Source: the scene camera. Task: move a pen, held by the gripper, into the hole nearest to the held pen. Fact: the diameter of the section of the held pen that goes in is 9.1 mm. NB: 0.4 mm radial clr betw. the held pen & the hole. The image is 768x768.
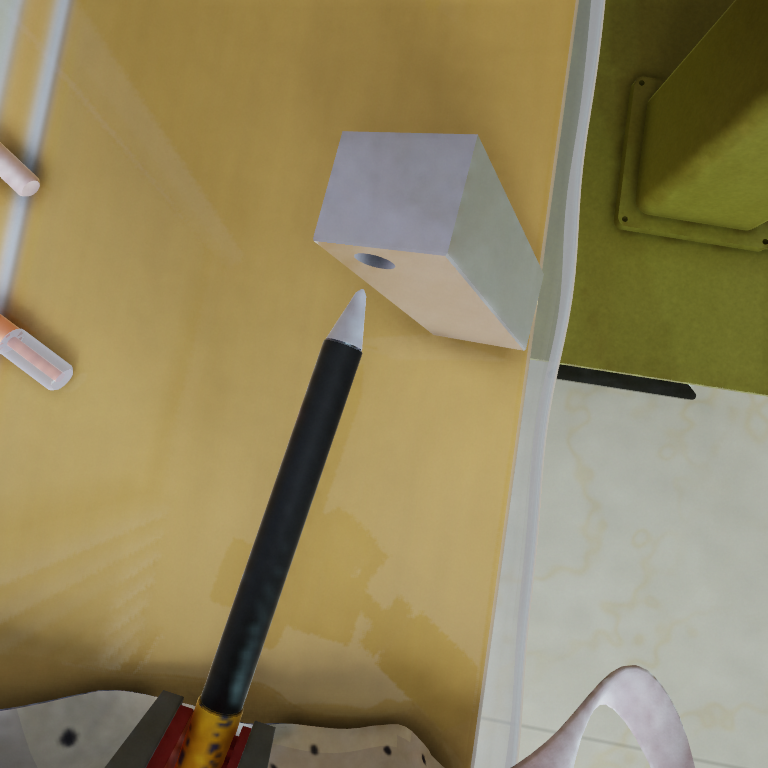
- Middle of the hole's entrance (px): (374, 261)
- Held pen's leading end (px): (362, 289)
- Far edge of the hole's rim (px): (373, 266)
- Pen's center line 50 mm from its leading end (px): (290, 502)
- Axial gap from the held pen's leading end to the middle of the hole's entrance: 7.8 mm
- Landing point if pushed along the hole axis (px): (371, 256)
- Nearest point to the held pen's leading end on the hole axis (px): (366, 293)
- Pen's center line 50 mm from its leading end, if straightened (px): (304, 506)

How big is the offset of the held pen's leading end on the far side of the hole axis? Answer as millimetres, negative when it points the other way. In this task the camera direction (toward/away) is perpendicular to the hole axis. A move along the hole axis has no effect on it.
-3.1

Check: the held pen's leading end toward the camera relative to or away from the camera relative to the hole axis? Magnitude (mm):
Toward, 3.1 mm

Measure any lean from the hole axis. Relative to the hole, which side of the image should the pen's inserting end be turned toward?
Left
